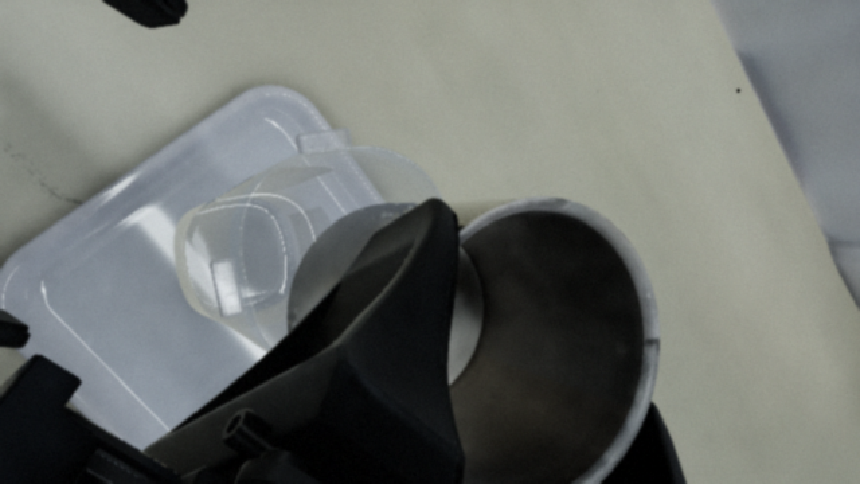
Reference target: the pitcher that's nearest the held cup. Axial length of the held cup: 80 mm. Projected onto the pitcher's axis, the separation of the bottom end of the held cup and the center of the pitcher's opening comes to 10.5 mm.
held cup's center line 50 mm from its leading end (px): (472, 335)
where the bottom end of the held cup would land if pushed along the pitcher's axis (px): (378, 308)
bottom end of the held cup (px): (391, 310)
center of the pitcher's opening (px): (358, 259)
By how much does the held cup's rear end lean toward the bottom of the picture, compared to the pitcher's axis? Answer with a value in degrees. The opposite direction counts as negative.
3
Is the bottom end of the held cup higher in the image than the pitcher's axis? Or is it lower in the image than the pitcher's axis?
lower
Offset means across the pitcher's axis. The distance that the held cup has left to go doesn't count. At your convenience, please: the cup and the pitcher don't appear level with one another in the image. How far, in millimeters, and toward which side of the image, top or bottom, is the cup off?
Toward the bottom, 16 mm
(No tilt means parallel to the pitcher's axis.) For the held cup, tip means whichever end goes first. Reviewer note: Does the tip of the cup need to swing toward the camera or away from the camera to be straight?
The tip needs to swing 2° toward the camera.
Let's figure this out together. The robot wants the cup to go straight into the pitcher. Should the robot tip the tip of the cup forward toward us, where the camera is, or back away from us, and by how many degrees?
Forward toward us, 2 degrees.
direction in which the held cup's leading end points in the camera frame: [-0.47, -0.04, 0.88]
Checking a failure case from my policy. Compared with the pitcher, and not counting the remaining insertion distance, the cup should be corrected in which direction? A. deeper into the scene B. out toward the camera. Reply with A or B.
B
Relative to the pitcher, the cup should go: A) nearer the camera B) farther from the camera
A
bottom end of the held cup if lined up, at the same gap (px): (372, 259)
